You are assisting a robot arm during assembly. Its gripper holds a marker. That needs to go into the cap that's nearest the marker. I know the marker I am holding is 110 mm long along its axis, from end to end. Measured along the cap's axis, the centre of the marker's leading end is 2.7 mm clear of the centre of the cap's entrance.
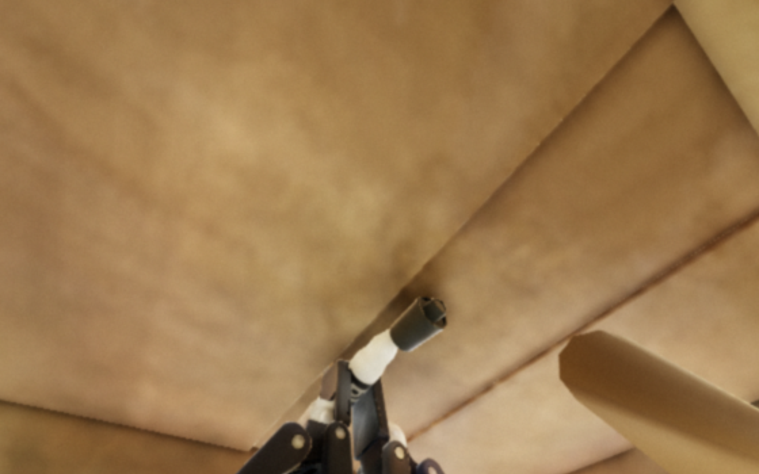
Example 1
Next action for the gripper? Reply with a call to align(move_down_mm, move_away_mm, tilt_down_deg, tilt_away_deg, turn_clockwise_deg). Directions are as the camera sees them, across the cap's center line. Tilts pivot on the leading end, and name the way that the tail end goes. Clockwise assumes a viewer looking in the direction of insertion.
align(3.3, -1.8, -7, 7, 0)
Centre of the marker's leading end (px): (395, 334)
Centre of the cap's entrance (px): (401, 337)
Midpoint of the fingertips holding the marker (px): (351, 375)
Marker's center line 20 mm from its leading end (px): (372, 359)
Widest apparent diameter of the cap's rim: 30 px
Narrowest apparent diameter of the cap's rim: 17 px
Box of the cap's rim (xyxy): [389, 325, 412, 351]
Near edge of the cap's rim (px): (394, 343)
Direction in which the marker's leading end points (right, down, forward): [0.59, -0.75, -0.29]
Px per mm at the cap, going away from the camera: 1.2
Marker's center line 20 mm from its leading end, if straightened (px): (372, 354)
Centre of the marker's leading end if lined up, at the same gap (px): (397, 340)
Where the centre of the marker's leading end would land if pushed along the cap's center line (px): (398, 331)
